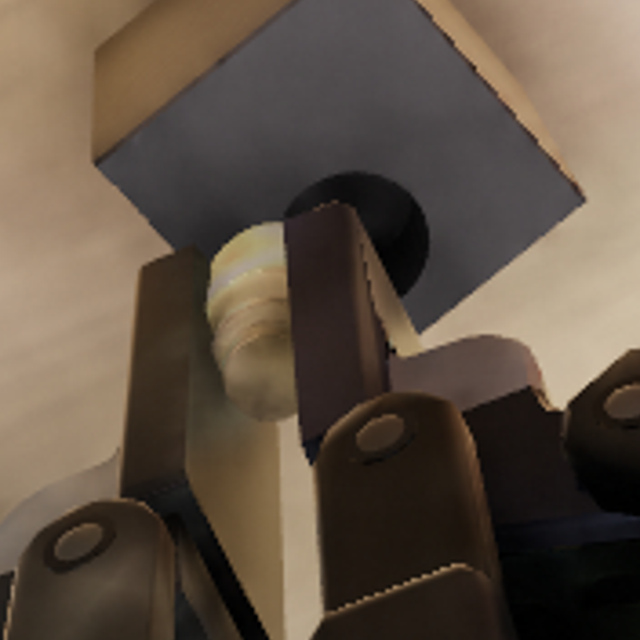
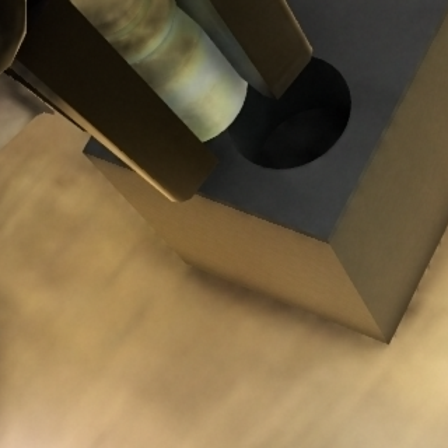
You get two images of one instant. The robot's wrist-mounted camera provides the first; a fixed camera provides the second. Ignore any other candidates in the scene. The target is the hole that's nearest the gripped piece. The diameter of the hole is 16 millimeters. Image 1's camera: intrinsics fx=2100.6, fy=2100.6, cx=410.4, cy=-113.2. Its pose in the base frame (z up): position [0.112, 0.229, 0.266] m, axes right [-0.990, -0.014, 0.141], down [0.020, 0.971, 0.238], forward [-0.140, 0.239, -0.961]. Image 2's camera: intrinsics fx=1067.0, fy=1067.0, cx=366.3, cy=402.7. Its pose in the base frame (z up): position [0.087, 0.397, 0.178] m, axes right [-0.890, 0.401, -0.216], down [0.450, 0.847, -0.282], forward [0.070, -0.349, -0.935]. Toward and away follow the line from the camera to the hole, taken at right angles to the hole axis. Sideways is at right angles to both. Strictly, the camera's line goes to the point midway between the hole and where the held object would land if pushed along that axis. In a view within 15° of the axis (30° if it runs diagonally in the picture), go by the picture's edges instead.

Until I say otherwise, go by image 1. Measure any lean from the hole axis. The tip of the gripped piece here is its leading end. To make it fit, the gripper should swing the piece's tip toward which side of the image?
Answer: Left
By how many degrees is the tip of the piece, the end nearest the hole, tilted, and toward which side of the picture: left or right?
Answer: 5.9° to the right
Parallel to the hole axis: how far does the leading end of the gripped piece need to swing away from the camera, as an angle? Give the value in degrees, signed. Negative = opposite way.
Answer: -2.3
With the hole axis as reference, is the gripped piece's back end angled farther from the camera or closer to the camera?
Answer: closer
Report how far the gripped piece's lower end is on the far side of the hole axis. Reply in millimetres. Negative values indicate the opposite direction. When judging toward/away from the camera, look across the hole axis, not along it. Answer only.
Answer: -2
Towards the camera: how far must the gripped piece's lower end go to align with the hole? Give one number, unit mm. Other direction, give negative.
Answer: -2
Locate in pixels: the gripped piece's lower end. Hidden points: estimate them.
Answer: (278, 283)
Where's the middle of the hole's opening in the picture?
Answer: (352, 245)
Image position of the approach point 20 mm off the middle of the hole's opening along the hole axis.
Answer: (376, 331)
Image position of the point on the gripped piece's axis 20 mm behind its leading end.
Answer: (271, 375)
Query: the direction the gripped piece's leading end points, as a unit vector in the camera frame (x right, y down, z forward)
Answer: [-0.03, -0.22, 0.97]
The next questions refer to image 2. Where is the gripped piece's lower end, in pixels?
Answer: (197, 95)
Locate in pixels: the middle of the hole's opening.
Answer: (288, 111)
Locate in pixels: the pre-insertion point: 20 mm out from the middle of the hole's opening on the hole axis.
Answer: (235, 10)
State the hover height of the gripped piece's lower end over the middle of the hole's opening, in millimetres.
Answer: 10 mm
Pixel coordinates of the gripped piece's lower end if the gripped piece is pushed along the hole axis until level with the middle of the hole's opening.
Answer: (226, 139)
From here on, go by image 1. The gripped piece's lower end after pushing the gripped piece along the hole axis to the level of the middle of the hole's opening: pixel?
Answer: (270, 242)
